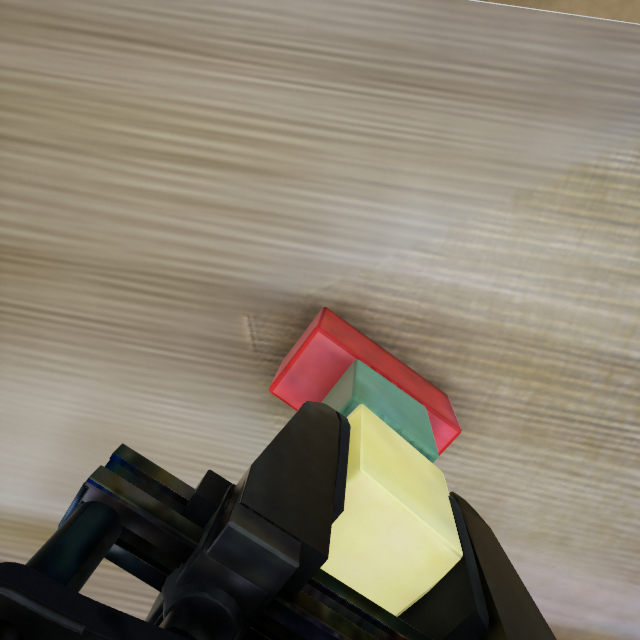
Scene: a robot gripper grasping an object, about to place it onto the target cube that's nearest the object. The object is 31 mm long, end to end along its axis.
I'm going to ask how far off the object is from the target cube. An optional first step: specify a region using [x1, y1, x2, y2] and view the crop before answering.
[190, 320, 510, 640]
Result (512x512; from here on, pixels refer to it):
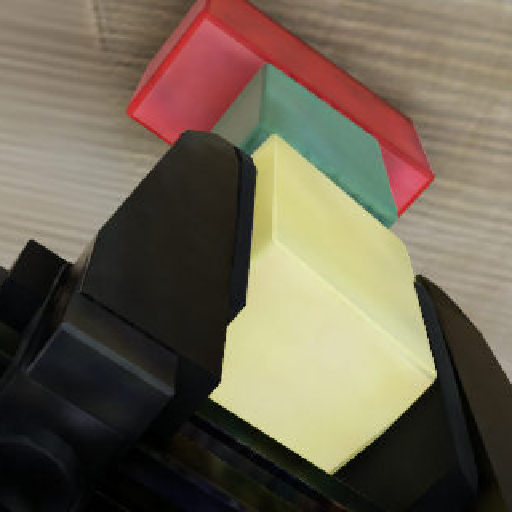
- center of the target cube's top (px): (280, 231)
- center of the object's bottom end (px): (280, 244)
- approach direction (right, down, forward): [0.10, -0.26, 0.96]
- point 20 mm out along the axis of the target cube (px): (279, 307)
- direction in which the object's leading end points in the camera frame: [0.09, -0.25, 0.96]
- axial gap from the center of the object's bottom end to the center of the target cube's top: 5.2 mm
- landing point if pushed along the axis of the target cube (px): (280, 227)
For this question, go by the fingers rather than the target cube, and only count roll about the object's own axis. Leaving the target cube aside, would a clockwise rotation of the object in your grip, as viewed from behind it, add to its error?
Yes
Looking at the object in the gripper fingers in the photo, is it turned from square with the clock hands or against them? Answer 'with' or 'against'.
with
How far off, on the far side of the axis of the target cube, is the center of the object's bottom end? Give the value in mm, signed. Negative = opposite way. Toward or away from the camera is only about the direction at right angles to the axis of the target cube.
-0.8
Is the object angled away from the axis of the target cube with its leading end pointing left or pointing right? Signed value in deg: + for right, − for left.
0
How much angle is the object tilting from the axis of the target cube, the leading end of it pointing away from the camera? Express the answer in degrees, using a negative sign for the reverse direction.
0
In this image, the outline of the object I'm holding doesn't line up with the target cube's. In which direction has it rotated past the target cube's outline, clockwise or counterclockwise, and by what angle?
Clockwise, 6°.
